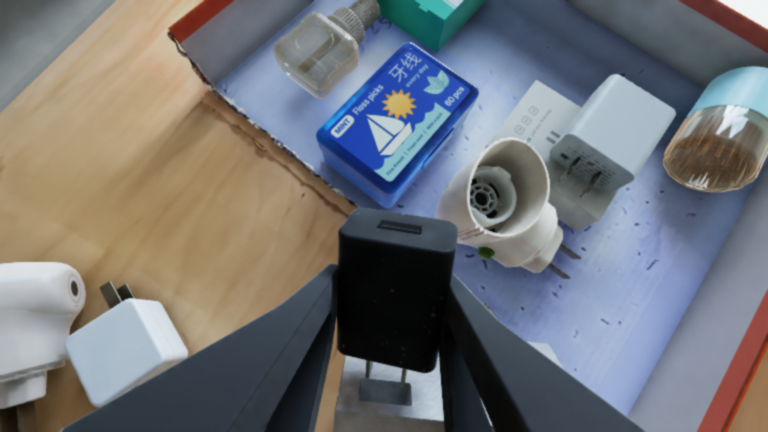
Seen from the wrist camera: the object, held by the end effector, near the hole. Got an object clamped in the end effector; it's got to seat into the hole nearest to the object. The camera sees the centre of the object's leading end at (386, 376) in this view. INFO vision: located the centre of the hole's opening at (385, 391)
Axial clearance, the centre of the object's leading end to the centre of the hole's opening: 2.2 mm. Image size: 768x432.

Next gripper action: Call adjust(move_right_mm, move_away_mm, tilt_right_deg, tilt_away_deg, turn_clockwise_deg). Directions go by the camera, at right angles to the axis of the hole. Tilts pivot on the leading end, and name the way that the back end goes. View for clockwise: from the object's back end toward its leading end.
adjust(0.4, -4.8, 1, 7, -11)

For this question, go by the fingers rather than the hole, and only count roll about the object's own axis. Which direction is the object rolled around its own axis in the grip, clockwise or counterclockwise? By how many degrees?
Clockwise, 10.1°

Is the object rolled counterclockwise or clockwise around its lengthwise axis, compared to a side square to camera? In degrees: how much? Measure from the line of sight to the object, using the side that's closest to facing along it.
Clockwise, 8.2°

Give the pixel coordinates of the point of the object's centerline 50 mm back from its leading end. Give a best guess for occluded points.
(397, 255)

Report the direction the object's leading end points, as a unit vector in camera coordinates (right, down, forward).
[-0.07, 0.90, 0.42]

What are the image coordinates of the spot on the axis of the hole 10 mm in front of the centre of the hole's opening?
(388, 367)

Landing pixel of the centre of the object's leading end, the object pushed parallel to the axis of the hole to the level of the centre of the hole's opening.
(385, 381)

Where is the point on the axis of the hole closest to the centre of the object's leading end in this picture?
(385, 386)
